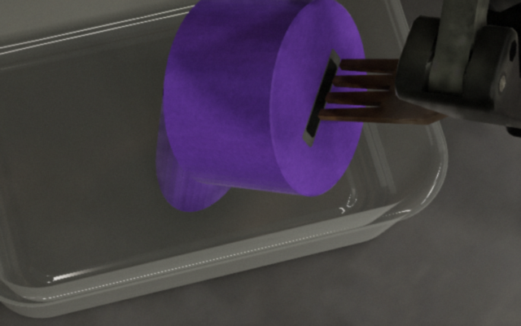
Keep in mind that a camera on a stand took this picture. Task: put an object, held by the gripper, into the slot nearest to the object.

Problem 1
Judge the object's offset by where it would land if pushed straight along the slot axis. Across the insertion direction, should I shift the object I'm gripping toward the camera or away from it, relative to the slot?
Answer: I should shift it away from the camera.
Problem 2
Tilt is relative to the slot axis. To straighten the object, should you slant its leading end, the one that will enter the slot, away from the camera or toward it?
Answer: toward
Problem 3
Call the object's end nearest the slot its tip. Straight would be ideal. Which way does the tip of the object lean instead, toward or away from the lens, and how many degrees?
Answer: Away from the lens, 5°
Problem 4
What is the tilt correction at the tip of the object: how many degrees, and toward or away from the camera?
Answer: 5° toward the camera
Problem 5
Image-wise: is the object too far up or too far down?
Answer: Too far up
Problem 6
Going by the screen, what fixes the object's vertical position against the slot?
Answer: Bring it lower
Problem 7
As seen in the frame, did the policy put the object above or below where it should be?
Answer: Above
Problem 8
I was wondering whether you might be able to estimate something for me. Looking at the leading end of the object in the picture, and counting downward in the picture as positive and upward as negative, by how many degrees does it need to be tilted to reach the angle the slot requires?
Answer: -3°
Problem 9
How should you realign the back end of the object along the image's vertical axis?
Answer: Tilt it down
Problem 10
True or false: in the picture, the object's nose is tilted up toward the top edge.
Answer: False
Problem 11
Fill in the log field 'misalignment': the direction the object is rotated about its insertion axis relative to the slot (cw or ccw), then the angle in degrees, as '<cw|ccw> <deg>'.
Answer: cw 7
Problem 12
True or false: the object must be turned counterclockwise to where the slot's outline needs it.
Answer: True
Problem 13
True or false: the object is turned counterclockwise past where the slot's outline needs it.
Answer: False
